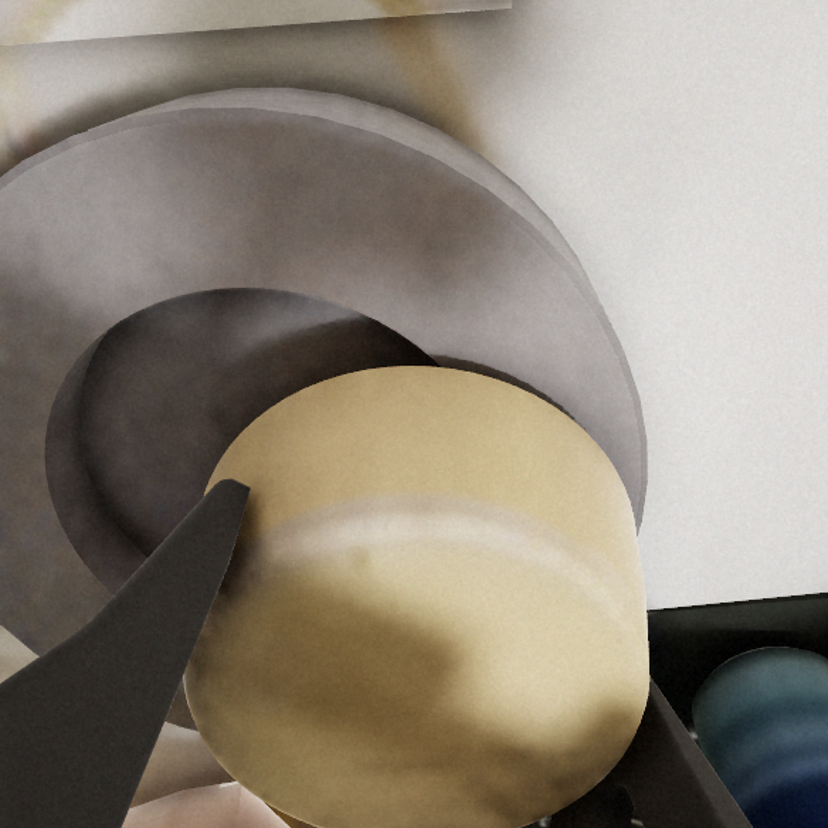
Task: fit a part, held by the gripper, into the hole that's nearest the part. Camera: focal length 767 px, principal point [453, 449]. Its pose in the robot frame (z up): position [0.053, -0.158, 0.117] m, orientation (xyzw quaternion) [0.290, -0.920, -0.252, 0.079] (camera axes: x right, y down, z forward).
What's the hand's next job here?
Move the part 22.1 mm to the left and 3.1 mm nearer to the camera. Then guide it straight in.

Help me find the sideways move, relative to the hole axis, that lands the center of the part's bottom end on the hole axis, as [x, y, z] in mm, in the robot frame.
[21.6, 5.6, 0.0]

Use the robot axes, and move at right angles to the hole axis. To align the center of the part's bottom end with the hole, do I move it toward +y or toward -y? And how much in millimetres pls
5.6 mm +y

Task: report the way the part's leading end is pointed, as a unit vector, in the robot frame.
[0.02, 0.01, -1.00]

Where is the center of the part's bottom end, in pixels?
[419, 561]

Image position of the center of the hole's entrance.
[279, 506]

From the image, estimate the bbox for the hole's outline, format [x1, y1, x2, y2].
[45, 288, 503, 668]

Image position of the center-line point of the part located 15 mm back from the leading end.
[418, 632]

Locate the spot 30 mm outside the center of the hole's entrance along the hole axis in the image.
[228, 655]

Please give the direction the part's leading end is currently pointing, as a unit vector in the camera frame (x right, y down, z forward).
[-0.02, -0.51, 0.86]

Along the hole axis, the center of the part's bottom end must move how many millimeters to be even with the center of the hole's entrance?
3.2 mm

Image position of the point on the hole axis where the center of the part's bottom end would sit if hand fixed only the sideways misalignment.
[274, 519]

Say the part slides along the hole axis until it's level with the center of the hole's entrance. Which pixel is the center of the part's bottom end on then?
[420, 548]

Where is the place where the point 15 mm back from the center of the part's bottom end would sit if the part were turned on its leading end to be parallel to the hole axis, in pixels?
[415, 632]
